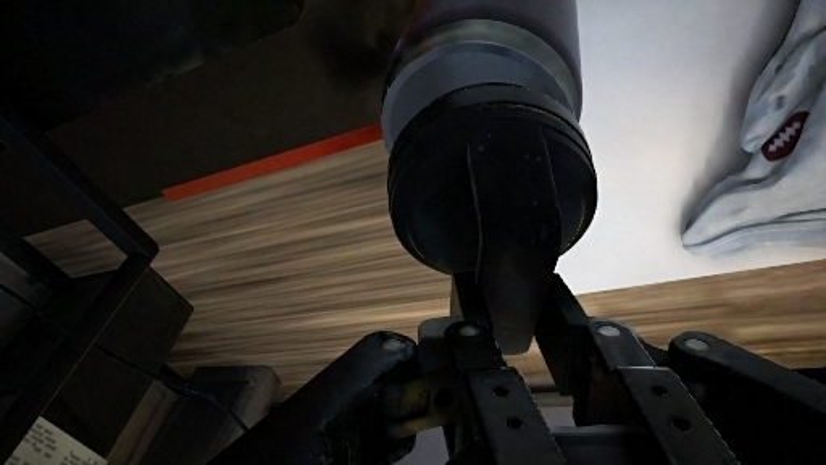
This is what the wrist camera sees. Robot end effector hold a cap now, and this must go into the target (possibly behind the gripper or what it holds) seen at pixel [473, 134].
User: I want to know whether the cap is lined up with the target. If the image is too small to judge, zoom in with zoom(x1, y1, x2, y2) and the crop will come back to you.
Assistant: zoom(290, 0, 750, 460)
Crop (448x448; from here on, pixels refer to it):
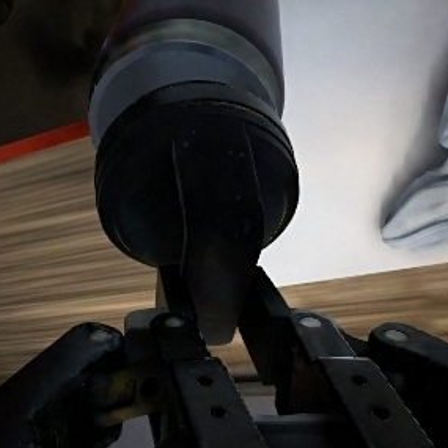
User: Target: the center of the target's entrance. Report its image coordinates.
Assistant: [178, 130]
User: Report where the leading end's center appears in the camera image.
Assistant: [188, 154]
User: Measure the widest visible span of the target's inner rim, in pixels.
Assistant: 170
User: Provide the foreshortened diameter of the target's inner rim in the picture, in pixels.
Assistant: 143
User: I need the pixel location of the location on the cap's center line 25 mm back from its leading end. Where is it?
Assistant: [195, 196]
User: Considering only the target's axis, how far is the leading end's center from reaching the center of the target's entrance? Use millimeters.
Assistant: 7.6 mm
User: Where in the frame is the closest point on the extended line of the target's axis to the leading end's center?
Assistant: [176, 141]
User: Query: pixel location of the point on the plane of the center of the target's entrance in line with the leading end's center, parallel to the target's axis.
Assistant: [190, 144]
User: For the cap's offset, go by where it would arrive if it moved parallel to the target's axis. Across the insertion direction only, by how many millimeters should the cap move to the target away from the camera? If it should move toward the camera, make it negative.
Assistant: -5.8 mm
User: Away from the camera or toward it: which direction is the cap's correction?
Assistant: Toward the camera.
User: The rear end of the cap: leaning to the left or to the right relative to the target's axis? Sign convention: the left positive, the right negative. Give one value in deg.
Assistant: -11
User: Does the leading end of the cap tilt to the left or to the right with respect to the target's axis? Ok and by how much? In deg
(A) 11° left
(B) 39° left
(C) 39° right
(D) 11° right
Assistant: A
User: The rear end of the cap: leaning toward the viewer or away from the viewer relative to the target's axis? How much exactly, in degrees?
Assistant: 1° away
